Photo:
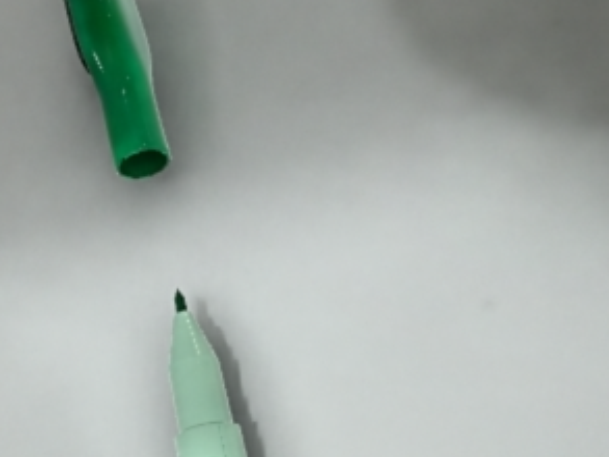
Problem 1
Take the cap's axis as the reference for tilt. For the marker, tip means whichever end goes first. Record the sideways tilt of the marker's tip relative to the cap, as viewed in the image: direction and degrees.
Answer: Right, 3.0°
